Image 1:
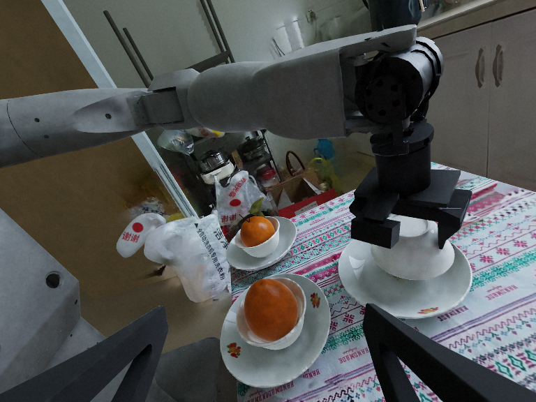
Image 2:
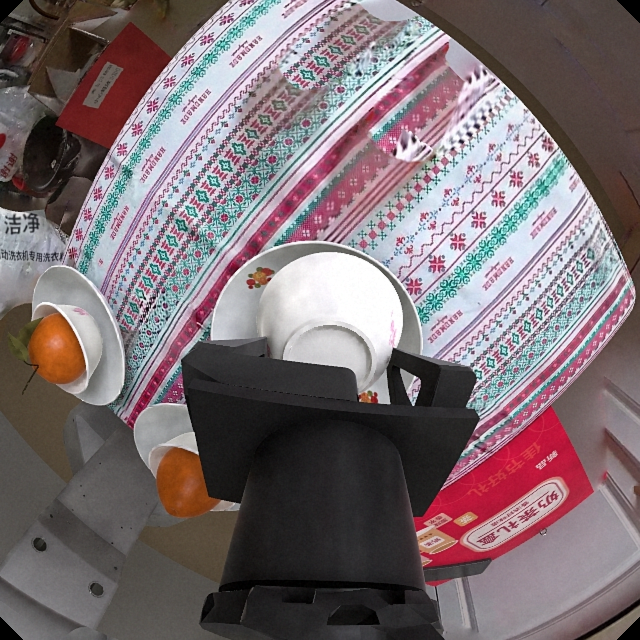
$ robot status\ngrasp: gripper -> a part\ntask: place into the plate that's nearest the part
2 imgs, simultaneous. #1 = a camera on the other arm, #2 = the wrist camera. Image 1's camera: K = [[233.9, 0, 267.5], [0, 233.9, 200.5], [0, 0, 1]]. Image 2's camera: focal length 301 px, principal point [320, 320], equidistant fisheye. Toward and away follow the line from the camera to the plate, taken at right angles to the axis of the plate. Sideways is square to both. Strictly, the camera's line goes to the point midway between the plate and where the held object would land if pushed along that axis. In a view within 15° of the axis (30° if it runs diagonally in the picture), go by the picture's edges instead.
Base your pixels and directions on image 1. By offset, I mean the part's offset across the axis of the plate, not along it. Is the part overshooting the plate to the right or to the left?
right

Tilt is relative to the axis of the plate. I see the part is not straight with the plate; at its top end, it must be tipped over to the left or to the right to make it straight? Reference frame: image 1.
It must be tipped to the left.

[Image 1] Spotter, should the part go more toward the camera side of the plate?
Yes

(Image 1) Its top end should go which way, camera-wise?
Away from the camera.

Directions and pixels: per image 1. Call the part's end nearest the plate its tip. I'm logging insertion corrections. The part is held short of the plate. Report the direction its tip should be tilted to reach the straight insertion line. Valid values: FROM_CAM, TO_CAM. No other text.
TO_CAM

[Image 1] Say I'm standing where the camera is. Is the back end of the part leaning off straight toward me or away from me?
Toward
